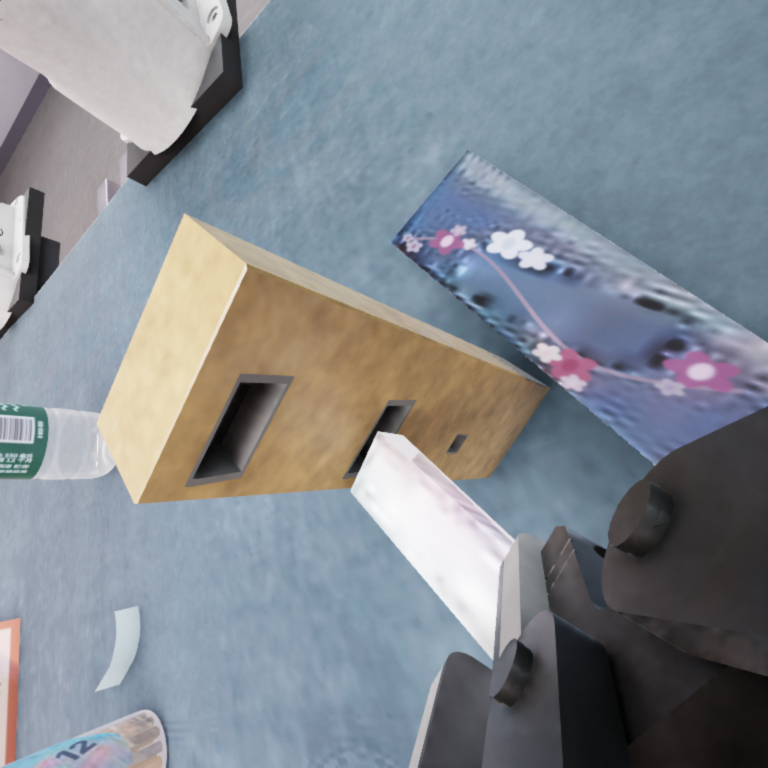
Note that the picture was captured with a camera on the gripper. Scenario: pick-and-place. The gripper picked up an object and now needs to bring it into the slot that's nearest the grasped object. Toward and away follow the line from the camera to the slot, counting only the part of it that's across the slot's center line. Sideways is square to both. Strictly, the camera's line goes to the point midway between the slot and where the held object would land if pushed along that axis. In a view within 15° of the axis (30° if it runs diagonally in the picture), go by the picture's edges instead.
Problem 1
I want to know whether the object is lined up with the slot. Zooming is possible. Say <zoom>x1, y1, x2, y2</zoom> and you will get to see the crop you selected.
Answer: <zoom>200, 340, 510, 650</zoom>
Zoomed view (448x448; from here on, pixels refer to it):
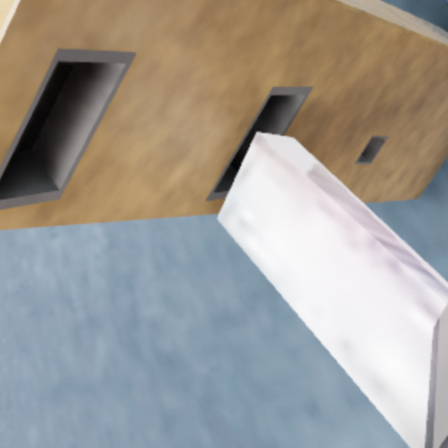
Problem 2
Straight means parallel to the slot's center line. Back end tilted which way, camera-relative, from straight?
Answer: Toward the camera.
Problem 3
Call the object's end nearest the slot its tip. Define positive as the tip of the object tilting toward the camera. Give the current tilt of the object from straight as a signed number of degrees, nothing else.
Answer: -16
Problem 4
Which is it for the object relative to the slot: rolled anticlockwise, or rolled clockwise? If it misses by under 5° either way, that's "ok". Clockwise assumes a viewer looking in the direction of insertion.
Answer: ok
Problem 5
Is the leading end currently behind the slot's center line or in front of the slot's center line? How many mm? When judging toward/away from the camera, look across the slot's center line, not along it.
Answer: 0.8 mm in front
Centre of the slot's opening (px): (260, 143)
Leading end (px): (250, 175)
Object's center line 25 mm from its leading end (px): (322, 252)
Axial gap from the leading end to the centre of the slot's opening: 4.1 mm
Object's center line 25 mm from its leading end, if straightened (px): (338, 263)
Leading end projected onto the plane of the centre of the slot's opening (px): (238, 163)
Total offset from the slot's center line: 6.0 mm
